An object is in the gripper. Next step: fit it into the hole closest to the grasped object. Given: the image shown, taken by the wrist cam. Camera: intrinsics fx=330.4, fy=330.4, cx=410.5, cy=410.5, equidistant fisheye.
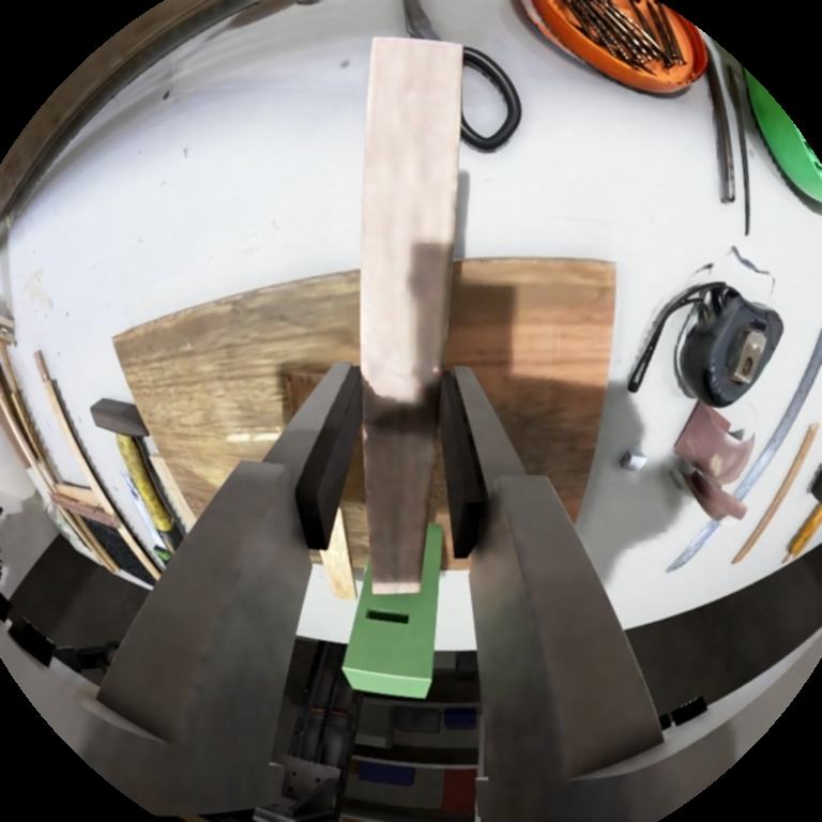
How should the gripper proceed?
Roll the object 11.4° clockwise, as seen from its tail end. Move the object 4.2 mm to the left and 1.8 mm toward the viewer. Then slide it straight in.
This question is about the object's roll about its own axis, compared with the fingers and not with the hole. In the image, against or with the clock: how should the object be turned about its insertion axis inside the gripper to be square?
with the clock
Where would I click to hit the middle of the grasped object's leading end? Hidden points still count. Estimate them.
(396, 588)
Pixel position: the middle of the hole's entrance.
(387, 615)
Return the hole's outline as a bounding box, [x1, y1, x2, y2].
[365, 607, 409, 624]
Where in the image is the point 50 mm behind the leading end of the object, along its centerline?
(398, 507)
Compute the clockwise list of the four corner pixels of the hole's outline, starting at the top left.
(367, 607), (409, 612), (408, 624), (365, 618)
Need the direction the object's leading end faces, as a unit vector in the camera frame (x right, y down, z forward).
[-0.04, 0.88, 0.48]
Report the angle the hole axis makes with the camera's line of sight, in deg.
25.1°
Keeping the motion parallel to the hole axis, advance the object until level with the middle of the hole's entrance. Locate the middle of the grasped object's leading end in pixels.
(396, 612)
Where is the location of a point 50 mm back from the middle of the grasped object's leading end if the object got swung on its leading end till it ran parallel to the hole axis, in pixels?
(396, 508)
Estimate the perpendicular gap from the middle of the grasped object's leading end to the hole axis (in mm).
4.6 mm
